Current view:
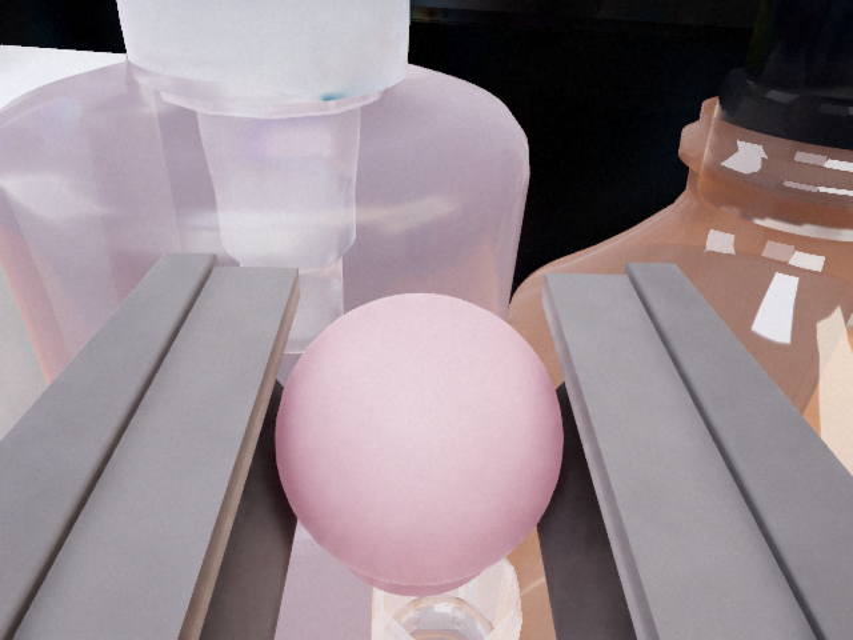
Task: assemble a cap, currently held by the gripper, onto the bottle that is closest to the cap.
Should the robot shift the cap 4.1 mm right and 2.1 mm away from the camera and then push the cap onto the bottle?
Not yet. Swing the cap's rear end 13 deg away from the camera, pivoting on its bottom. Then make that move, and push it straight on.

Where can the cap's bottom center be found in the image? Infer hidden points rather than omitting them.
[416, 504]

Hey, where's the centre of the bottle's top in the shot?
[447, 586]

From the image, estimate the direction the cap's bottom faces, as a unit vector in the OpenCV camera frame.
[-0.03, 0.68, 0.73]

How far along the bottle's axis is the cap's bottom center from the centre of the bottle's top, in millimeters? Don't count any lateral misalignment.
16.4 mm

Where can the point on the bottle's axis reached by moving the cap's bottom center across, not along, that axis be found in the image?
[456, 492]

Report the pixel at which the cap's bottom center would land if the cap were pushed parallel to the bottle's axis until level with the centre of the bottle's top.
[411, 599]
